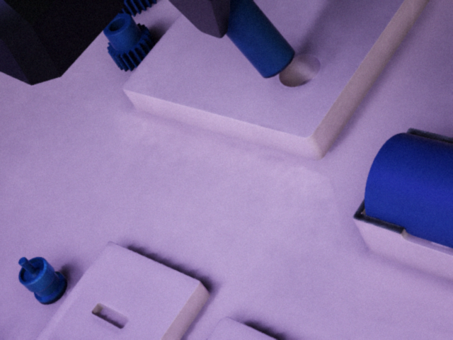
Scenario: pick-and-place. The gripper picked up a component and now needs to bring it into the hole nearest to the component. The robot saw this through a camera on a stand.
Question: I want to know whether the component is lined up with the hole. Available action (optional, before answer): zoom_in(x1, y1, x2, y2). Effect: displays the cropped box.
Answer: zoom_in(200, 0, 360, 160)
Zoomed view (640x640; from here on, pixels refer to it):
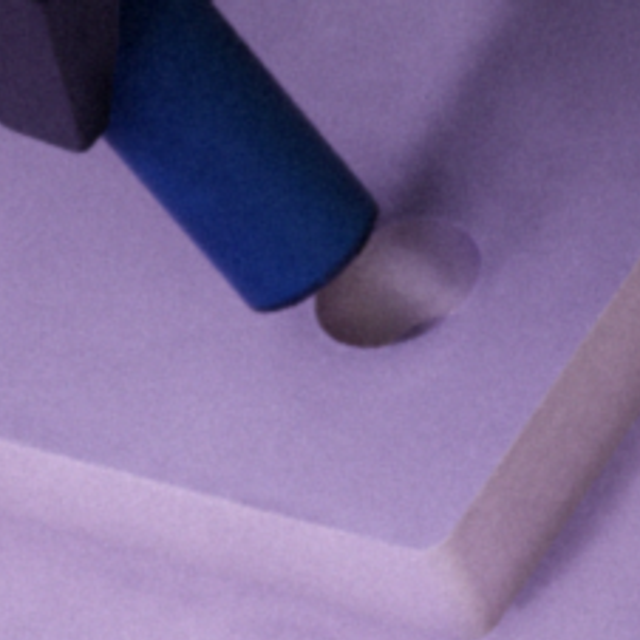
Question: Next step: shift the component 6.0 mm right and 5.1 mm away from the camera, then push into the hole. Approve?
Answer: Not yet. Swing the component's upper end 12° right and 16° toward the camera, pivoting on its lower end. Then make that move, and guide it straight in.
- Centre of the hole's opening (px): (396, 281)
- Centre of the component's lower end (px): (315, 257)
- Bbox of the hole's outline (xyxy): [315, 219, 479, 346]
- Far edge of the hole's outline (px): (371, 232)
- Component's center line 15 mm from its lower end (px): (219, 144)
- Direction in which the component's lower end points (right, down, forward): [0.63, 0.65, 0.43]
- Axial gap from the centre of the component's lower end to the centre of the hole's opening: 11.7 mm
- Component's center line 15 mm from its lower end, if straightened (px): (258, 145)
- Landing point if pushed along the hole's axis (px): (356, 339)
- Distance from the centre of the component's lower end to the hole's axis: 7.9 mm
